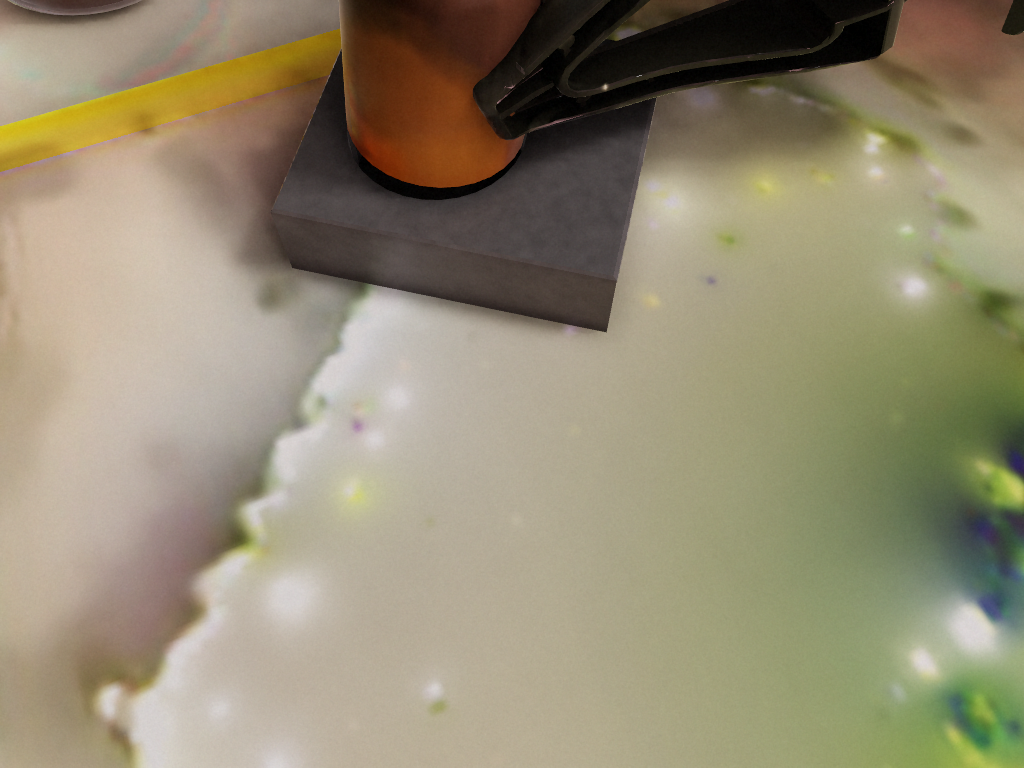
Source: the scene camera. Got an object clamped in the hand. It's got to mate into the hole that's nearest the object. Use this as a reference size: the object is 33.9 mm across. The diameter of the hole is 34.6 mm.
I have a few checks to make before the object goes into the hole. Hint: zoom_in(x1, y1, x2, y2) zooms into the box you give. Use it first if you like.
zoom_in(250, 0, 580, 330)
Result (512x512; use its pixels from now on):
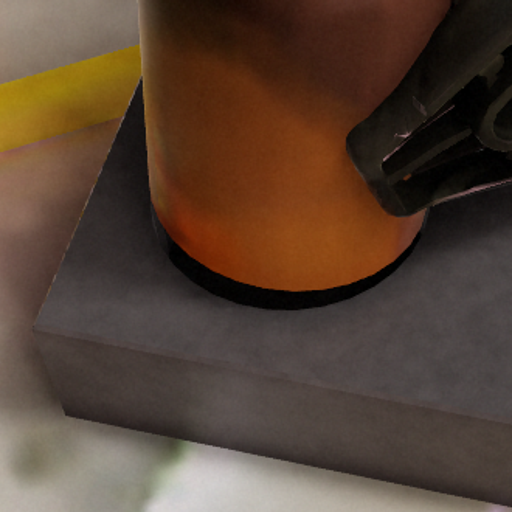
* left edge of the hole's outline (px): (150, 209)
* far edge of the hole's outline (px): (280, 93)

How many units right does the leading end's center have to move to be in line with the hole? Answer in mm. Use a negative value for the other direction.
-0.1

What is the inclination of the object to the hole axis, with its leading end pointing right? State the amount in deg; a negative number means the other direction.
-6.4

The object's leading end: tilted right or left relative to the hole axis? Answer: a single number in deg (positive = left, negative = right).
6.4
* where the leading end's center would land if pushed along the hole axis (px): (291, 200)
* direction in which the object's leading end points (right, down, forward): [-0.11, 0.48, 0.87]
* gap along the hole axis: 3.0 mm
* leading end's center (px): (290, 183)
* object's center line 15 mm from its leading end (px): (295, 86)
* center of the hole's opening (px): (290, 197)
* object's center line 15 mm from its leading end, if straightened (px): (280, 90)
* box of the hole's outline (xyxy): [151, 94, 429, 309]

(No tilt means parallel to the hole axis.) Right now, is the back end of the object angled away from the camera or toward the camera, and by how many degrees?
Away from the camera, 2.4 degrees
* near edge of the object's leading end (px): (301, 291)
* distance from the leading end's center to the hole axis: 0.6 mm
